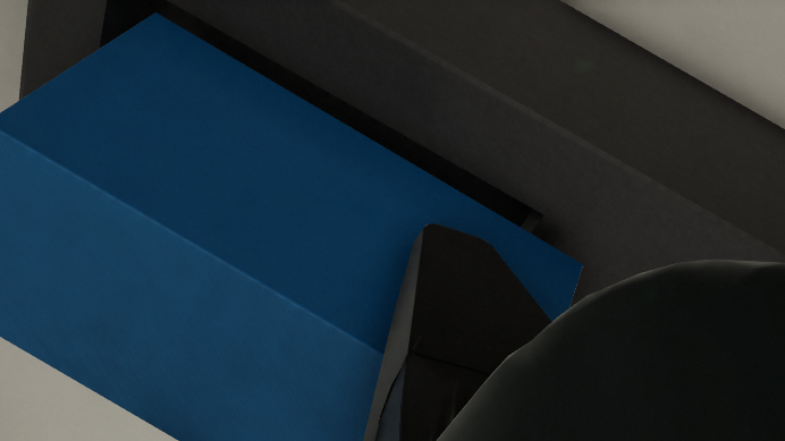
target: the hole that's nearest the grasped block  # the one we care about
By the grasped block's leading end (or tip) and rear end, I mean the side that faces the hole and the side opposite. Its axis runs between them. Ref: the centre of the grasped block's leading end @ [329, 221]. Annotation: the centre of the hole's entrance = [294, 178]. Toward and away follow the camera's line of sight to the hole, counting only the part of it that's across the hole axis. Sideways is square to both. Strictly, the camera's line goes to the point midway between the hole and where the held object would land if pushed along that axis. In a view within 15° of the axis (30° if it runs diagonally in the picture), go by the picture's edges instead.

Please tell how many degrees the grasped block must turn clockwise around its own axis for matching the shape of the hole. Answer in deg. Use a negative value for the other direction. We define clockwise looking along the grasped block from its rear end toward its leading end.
-1

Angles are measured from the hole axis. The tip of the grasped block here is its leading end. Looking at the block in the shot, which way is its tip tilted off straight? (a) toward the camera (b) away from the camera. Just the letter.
b

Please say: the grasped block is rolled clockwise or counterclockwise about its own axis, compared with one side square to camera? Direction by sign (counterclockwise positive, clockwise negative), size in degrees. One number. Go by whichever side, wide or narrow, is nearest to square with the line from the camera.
8

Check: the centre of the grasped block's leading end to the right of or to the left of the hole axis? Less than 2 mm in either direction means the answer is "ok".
right

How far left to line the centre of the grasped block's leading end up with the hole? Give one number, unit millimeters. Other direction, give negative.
9.5
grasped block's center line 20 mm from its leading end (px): [279, 288]
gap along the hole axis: 6.0 mm
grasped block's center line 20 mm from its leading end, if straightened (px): [279, 294]
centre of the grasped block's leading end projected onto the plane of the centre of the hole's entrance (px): [343, 202]
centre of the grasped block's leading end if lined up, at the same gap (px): [279, 197]
